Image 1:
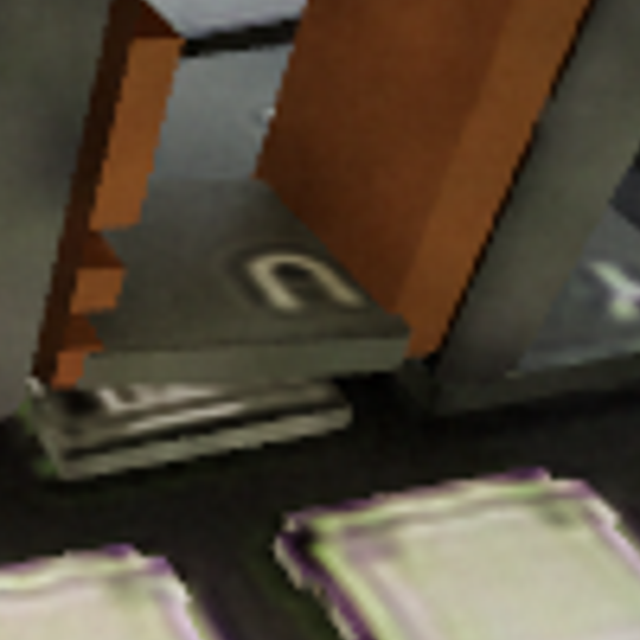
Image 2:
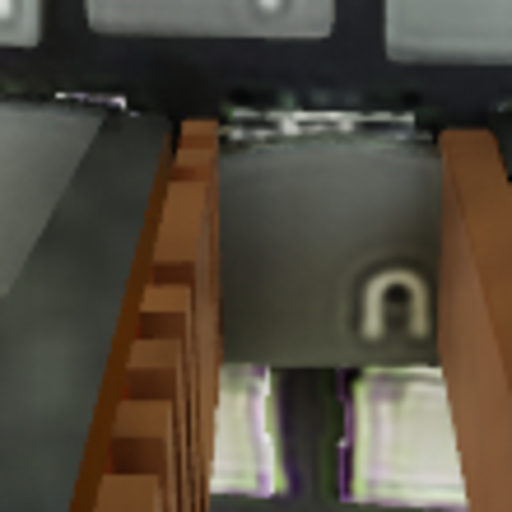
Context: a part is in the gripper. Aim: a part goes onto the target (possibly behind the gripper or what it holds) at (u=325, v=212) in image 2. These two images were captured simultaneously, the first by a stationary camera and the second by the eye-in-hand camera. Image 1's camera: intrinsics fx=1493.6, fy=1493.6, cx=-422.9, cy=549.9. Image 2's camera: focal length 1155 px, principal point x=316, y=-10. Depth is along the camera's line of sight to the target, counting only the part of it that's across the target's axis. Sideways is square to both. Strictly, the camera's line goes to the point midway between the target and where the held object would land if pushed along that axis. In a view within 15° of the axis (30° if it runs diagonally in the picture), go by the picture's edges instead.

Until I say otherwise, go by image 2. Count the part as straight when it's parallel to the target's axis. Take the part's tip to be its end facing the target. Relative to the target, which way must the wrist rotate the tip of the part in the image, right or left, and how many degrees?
Right, 7 degrees

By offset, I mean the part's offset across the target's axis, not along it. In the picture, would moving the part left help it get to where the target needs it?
Yes

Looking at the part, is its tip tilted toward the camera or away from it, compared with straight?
away

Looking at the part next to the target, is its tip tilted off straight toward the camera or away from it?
Its tip is tilted off away from the camera.

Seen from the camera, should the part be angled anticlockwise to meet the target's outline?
Yes
